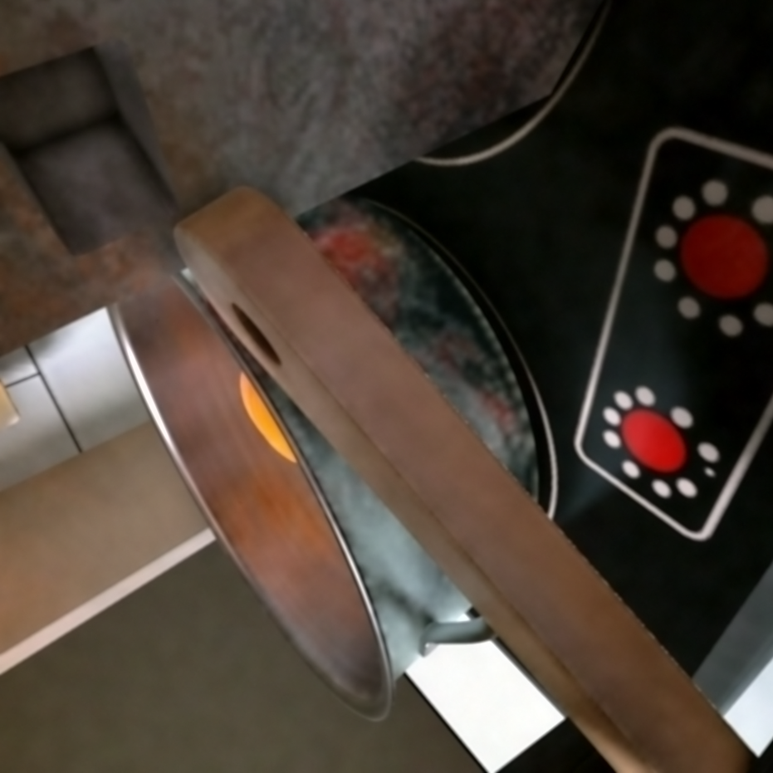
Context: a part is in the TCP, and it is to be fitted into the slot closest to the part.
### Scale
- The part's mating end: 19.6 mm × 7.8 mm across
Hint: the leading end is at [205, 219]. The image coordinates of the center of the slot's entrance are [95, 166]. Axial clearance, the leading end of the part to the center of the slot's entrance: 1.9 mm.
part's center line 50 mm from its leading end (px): [539, 603]
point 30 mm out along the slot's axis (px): [290, 480]
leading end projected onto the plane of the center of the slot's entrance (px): [195, 204]
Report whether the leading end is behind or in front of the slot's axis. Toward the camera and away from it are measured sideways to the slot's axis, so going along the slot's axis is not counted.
behind
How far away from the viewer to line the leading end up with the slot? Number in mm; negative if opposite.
-12
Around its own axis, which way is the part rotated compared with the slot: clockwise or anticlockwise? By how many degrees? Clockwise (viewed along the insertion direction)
0 deg
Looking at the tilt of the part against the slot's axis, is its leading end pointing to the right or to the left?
left
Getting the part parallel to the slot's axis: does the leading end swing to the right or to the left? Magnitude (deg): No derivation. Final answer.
right, 8 deg
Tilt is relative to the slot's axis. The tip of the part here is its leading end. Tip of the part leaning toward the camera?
Yes
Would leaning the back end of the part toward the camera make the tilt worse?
No
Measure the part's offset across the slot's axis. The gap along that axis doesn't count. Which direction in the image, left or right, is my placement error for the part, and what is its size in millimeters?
Right, 6 mm
